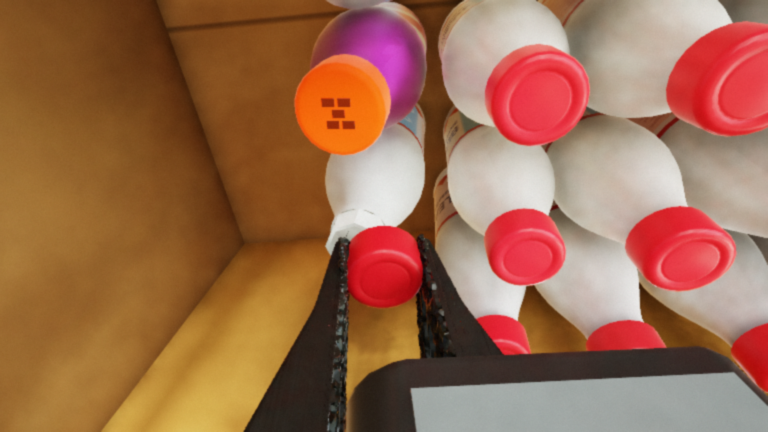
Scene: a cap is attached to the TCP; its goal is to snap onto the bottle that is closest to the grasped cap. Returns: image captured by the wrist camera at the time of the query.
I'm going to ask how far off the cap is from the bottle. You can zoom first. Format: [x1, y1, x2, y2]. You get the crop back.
[280, 140, 500, 360]
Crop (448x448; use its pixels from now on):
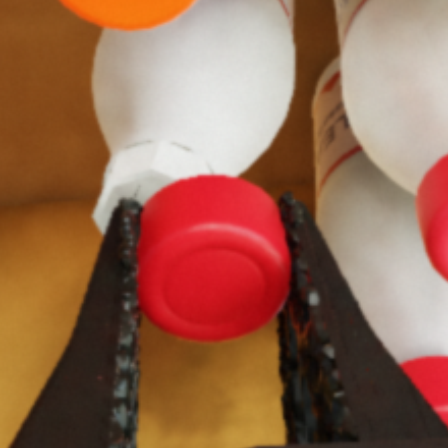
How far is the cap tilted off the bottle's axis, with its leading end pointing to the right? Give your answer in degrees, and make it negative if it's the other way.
-10
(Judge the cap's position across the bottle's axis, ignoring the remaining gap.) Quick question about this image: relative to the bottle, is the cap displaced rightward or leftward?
It's displaced rightward.
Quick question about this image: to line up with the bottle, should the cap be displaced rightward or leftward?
It should be displaced leftward.
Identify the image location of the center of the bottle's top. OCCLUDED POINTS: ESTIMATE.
(152, 220)
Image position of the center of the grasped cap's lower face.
(208, 237)
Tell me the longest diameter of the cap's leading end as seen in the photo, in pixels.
154
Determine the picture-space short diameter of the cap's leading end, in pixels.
120
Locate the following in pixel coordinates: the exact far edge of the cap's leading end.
(194, 294)
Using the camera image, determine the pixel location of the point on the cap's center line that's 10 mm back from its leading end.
(212, 272)
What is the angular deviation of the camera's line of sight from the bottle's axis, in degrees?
38
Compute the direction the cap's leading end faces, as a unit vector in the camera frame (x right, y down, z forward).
[-0.07, -0.54, 0.84]
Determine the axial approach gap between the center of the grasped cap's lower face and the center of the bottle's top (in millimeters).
3
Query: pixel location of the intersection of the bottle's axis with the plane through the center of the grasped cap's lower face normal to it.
(150, 230)
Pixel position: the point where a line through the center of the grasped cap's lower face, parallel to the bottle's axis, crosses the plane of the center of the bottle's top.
(210, 227)
